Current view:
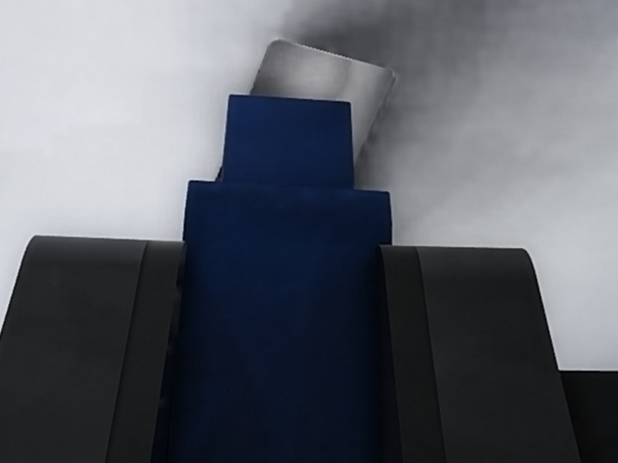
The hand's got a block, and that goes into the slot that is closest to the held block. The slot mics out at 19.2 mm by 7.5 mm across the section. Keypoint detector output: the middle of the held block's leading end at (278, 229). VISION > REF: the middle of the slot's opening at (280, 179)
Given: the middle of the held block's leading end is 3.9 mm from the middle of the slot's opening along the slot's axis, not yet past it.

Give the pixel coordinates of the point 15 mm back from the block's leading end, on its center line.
(271, 430)
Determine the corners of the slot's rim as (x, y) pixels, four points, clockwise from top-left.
(266, 41), (391, 73), (292, 300), (179, 276)
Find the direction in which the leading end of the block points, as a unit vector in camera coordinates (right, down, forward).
[-0.04, -0.49, 0.87]
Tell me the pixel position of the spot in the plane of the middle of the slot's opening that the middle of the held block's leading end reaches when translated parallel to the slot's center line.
(279, 183)
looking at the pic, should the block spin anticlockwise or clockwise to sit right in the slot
clockwise
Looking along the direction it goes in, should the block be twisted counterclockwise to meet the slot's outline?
No.
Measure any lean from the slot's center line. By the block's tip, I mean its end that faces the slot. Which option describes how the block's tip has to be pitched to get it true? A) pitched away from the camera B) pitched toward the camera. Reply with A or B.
B
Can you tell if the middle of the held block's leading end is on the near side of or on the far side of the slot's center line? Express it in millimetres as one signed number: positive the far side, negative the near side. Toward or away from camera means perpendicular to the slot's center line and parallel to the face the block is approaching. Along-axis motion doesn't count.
0.3
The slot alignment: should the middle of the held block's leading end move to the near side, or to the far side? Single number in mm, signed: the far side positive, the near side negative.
-0.3
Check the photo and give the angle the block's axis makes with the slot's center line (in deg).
4 deg
